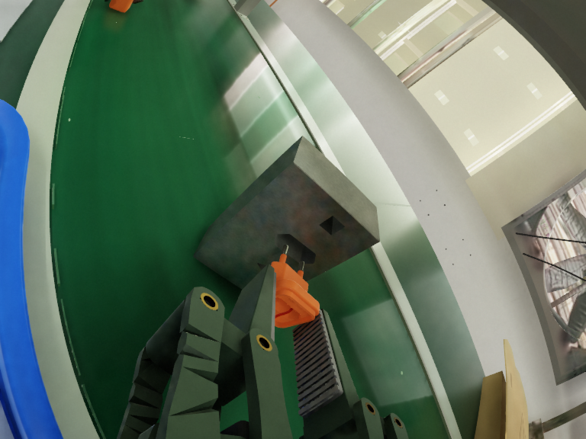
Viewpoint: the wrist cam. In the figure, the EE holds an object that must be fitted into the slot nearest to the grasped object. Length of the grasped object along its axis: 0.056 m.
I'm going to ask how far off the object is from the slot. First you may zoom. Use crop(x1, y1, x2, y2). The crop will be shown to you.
crop(230, 210, 380, 360)
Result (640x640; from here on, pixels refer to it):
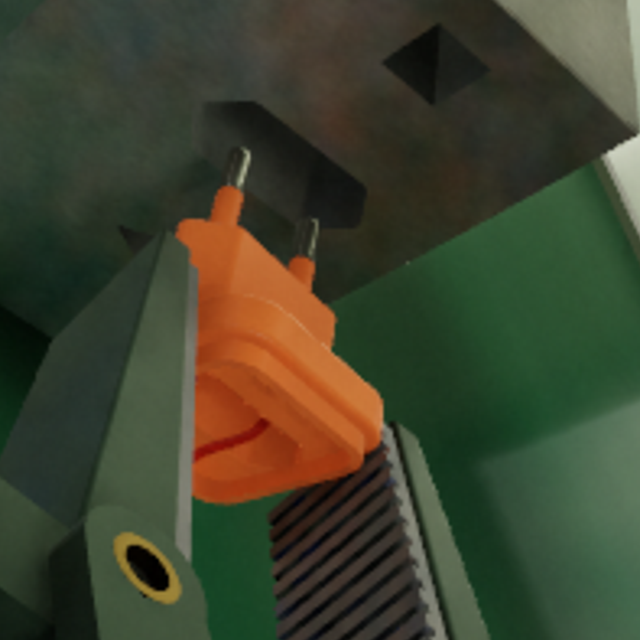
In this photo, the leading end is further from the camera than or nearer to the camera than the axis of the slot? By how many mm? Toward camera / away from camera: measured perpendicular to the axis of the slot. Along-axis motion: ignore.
2.4 mm further
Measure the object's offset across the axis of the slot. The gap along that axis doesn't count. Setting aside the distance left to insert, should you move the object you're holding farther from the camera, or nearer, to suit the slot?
Nearer
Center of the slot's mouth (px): (279, 168)
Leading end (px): (275, 188)
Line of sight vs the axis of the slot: 47°
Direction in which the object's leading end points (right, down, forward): [0.15, -0.62, 0.77]
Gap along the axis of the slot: 2.1 mm
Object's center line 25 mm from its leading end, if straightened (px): (247, 316)
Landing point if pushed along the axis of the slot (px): (277, 178)
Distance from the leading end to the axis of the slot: 2.4 mm
